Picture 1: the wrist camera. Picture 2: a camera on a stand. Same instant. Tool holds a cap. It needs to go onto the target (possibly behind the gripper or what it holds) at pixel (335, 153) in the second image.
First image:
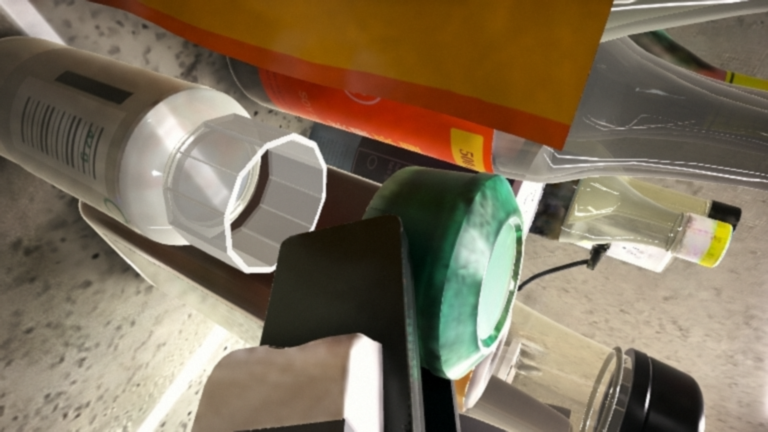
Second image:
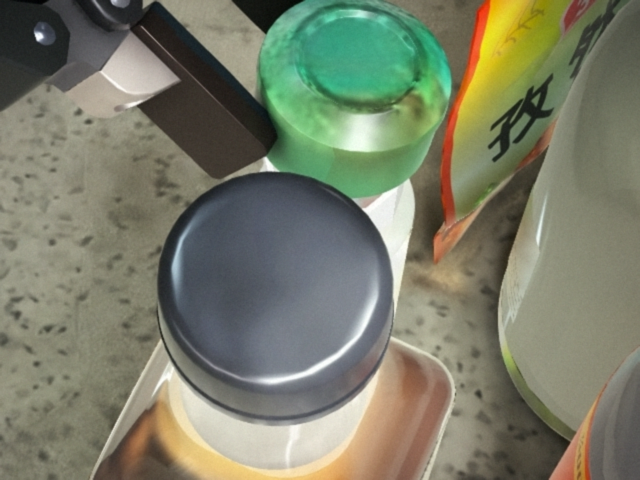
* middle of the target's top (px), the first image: [281, 206]
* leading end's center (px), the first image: [398, 256]
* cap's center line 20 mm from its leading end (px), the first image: [488, 278]
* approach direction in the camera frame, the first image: [-0.85, -0.33, 0.41]
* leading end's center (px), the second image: [341, 122]
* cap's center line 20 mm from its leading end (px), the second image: [357, 67]
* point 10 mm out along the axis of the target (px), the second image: [336, 134]
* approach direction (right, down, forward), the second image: [-0.02, 0.39, 0.92]
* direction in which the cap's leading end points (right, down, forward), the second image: [-0.16, 0.50, 0.85]
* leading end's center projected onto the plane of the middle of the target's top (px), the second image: [336, 178]
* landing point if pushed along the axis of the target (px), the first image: [296, 213]
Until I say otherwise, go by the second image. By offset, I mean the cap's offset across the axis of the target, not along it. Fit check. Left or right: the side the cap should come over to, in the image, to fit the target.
Left
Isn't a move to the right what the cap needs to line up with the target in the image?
No
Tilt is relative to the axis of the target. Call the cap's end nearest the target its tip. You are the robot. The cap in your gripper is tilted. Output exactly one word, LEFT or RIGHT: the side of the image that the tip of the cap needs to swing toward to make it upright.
RIGHT
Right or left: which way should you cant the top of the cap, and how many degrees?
Left, 7 degrees
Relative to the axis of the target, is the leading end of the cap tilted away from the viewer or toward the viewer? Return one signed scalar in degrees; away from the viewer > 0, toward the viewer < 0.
-8
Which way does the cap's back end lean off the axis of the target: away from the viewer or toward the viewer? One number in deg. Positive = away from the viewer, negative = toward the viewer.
8
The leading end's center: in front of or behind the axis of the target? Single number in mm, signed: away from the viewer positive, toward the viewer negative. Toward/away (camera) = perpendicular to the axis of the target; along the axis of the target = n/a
-6.4
